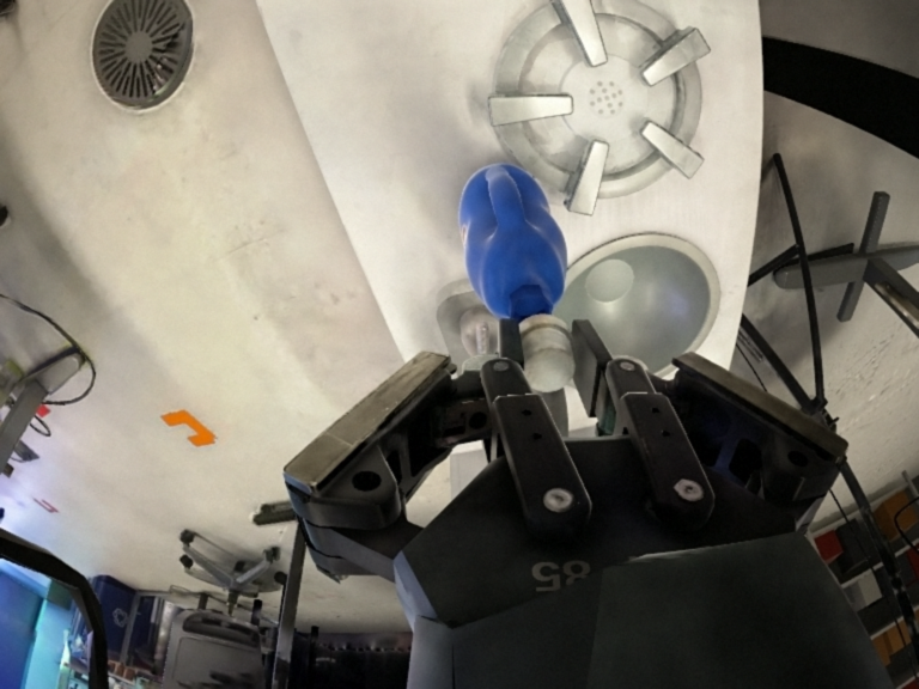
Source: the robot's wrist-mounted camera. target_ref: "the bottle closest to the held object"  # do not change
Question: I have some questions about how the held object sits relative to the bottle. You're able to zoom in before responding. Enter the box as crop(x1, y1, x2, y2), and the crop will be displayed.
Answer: crop(480, 300, 620, 440)
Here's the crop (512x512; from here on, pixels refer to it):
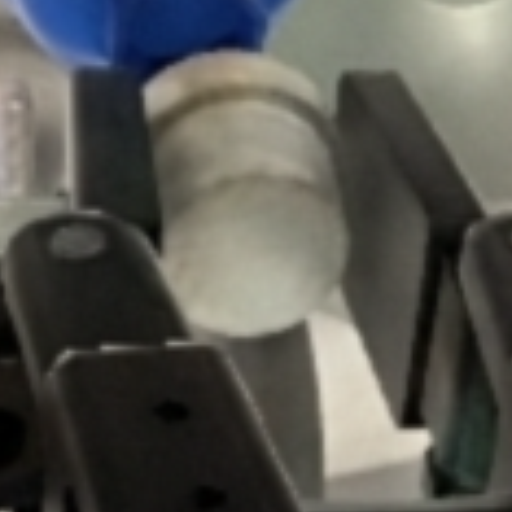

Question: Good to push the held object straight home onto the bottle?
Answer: Not yet. Swing the held object's tail end 15° to the far side, pivoting on its leading end. Then push it straight on.
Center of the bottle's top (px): [190, 44]
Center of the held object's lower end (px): [224, 151]
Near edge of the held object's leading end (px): [196, 52]
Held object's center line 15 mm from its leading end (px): [242, 215]
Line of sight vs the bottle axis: 38°
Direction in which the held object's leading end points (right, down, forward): [0.04, -0.45, 0.89]
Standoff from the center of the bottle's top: 19.5 mm
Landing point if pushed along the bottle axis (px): [194, 45]
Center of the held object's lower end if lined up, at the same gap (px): [220, 149]
